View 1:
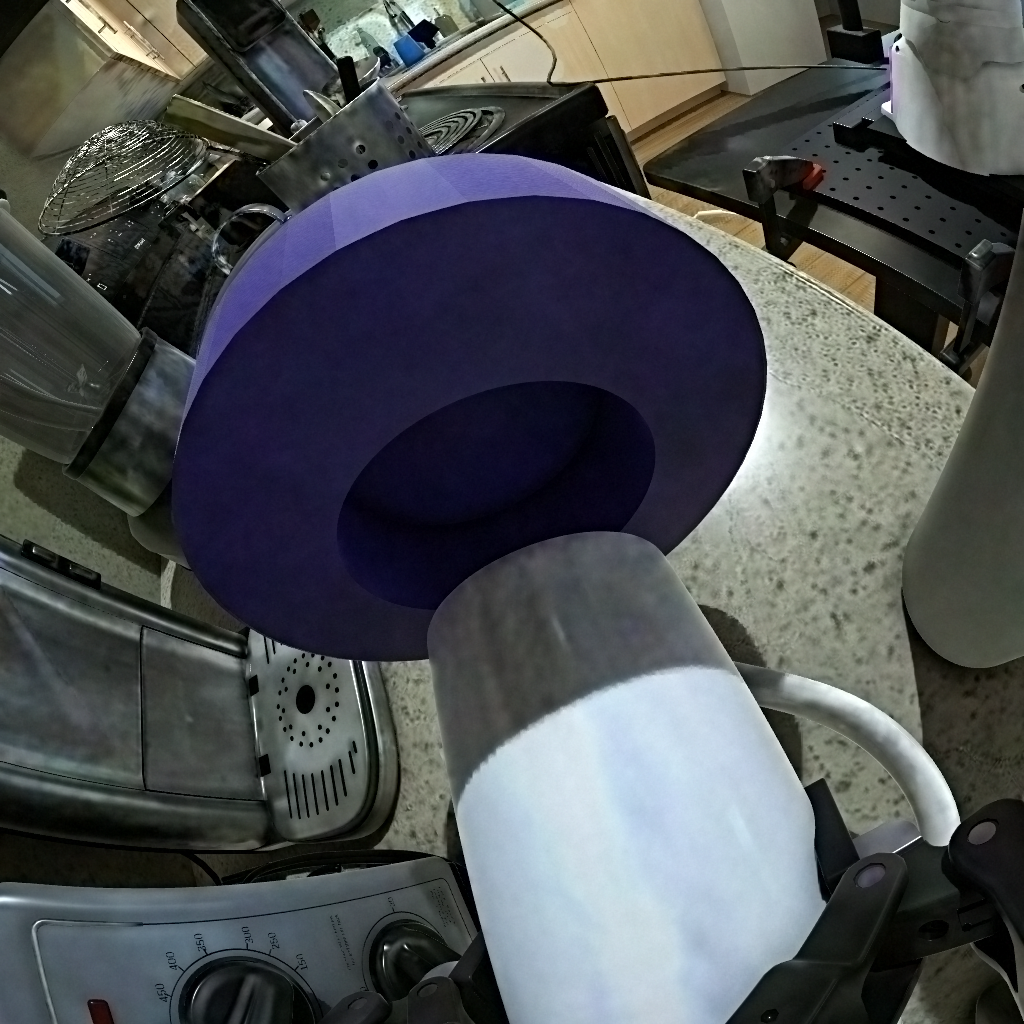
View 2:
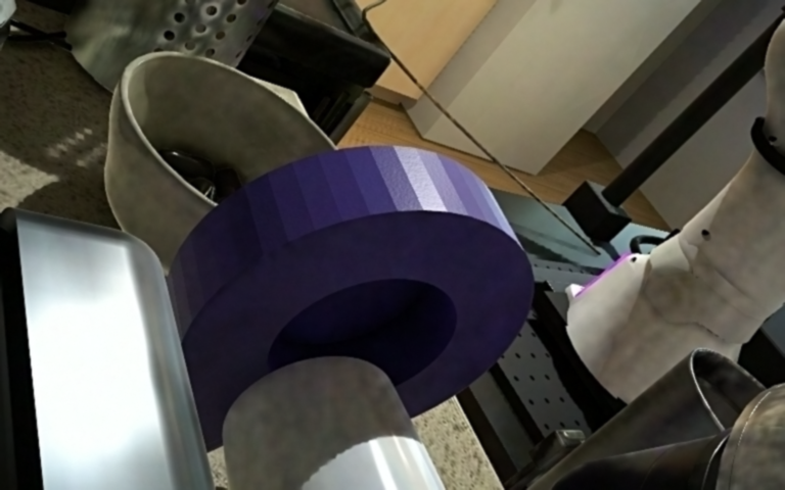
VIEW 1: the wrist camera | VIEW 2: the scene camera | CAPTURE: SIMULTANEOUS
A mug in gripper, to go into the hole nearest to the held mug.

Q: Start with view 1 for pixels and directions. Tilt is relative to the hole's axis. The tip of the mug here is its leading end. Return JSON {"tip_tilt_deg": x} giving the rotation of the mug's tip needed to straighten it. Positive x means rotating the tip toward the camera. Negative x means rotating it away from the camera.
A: {"tip_tilt_deg": 3}
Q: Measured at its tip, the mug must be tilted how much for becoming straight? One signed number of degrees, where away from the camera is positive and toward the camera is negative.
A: -3°
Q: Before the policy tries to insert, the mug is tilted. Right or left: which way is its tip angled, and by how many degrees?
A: Right, 2 degrees
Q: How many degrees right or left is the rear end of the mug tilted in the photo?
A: 2° left.
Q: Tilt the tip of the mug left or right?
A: Left
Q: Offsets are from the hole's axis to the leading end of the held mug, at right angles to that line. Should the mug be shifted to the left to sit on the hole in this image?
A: Yes
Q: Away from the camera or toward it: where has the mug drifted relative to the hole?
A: Away from it
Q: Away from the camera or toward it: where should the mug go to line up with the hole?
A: Toward it
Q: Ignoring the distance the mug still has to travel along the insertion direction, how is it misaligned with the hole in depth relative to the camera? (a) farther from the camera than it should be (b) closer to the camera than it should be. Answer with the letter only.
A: a
